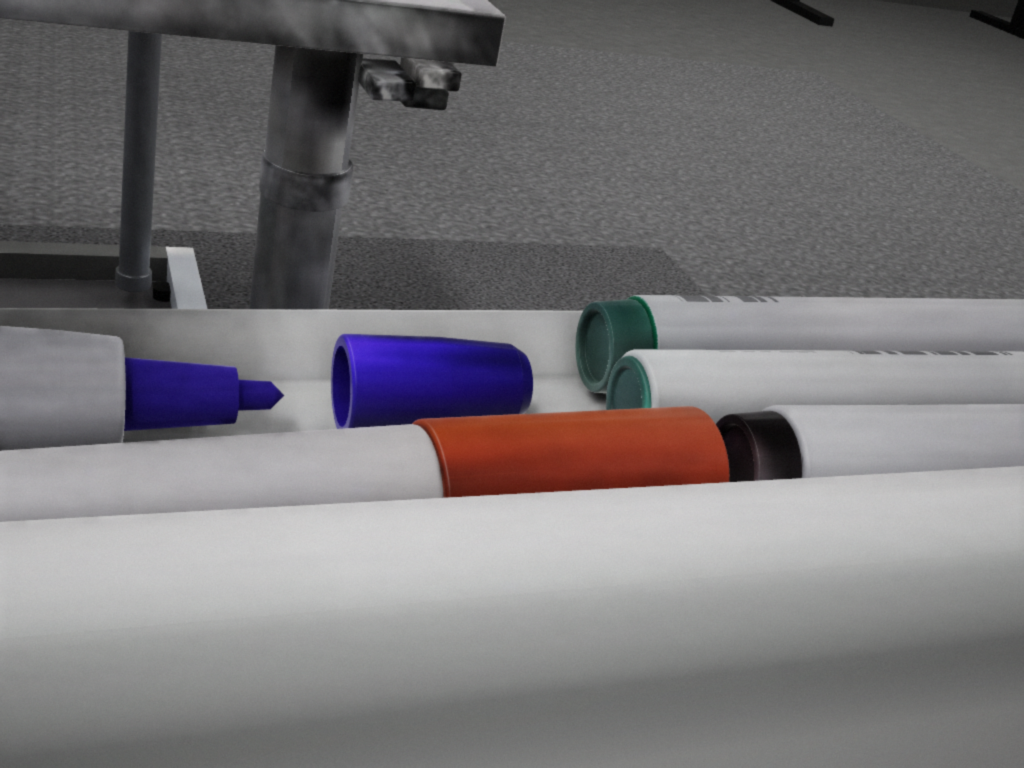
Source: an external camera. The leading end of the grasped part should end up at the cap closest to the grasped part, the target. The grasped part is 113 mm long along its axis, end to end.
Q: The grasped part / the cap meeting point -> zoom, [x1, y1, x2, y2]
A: [50, 240, 420, 610]
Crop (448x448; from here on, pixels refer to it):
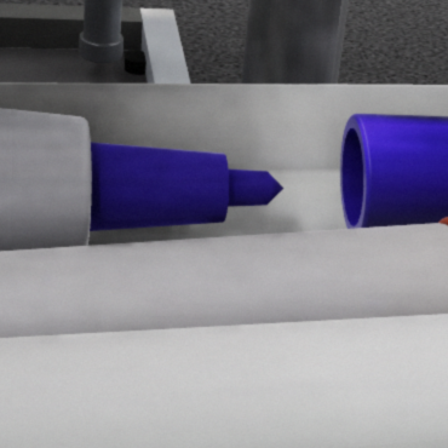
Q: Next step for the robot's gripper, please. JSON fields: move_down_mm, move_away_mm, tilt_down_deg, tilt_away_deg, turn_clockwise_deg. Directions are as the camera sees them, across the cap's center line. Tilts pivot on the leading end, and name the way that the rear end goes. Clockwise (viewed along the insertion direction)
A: {"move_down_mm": -1.2, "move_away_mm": 2.0, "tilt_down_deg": 2, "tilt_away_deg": 1, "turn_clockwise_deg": 0}
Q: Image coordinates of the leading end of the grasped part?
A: (284, 188)
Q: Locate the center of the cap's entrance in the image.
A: (352, 177)
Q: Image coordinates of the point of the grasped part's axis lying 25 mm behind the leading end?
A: (58, 186)
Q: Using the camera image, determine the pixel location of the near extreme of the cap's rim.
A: (363, 176)
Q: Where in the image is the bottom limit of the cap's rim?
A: (353, 226)
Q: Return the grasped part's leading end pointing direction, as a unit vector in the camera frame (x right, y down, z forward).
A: [0.93, 0.01, 0.38]
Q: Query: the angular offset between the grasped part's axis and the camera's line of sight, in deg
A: 79 degrees
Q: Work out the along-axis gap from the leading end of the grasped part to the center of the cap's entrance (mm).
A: 8.6 mm
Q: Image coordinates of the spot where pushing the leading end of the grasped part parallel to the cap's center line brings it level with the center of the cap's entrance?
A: (356, 186)
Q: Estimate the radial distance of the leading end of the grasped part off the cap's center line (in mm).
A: 2.3 mm
